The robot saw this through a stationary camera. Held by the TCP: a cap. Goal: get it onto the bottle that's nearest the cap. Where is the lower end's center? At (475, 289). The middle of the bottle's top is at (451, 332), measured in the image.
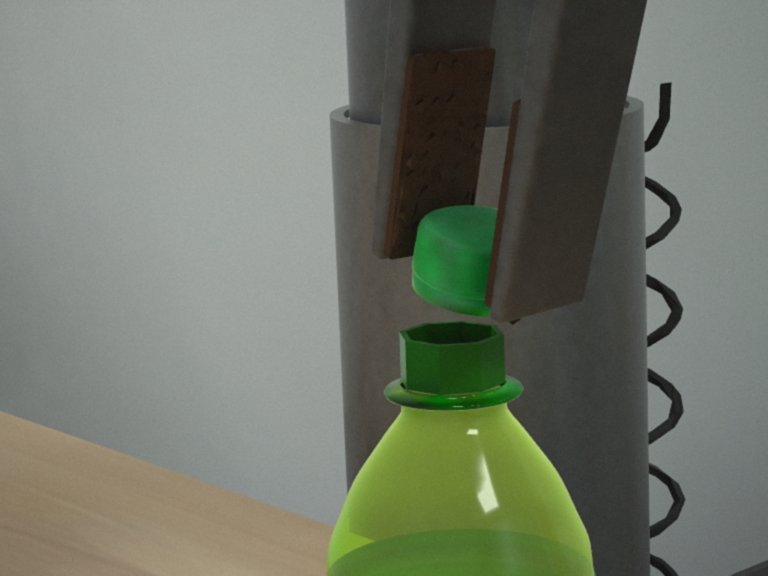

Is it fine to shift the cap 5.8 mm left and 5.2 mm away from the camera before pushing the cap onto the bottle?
Not yet. Tilt the cap's tail end 9° left and 11° away from the camera, pivoting on its lower end. Then make that move, and guide it straight on.
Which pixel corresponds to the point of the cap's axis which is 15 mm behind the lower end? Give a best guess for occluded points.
(483, 228)
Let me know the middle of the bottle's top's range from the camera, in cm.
46.3 cm
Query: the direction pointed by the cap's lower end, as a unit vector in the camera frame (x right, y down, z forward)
[-0.11, 0.91, 0.40]
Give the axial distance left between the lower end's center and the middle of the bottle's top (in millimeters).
11.2 mm
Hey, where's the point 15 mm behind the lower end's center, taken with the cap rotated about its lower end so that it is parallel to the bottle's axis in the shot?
(473, 224)
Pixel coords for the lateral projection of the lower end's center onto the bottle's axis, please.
(449, 285)
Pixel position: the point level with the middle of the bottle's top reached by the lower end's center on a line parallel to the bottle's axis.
(476, 337)
